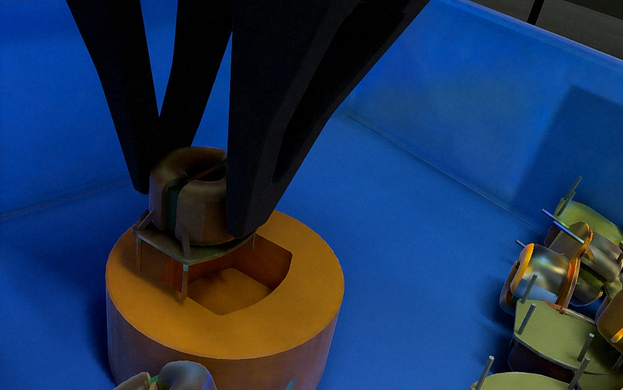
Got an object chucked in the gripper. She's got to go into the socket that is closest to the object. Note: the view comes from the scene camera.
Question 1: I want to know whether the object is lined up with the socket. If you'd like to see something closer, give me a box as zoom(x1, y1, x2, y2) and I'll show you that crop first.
zoom(20, 80, 330, 390)
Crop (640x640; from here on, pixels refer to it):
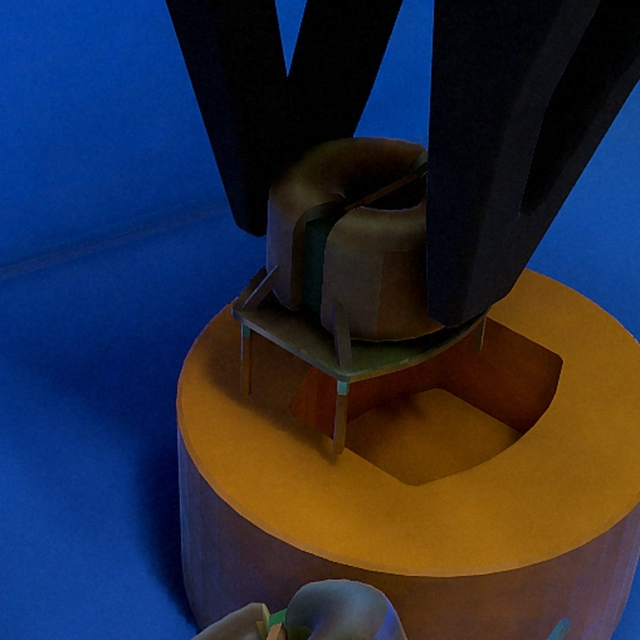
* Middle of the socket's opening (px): (433, 382)
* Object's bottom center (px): (366, 370)
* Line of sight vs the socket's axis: 50°
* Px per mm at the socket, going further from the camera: 4.8
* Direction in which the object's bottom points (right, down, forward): [-0.17, 0.84, 0.52]
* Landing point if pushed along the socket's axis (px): (365, 382)

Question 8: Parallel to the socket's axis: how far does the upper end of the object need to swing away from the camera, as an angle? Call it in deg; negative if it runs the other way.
-1

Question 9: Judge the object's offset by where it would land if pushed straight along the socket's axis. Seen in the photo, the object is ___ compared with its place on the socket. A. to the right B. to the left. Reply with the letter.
B

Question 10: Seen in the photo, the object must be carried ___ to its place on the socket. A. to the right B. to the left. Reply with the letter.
A

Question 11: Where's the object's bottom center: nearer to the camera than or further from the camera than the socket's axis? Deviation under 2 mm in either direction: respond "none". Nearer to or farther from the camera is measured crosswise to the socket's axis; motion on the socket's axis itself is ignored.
none
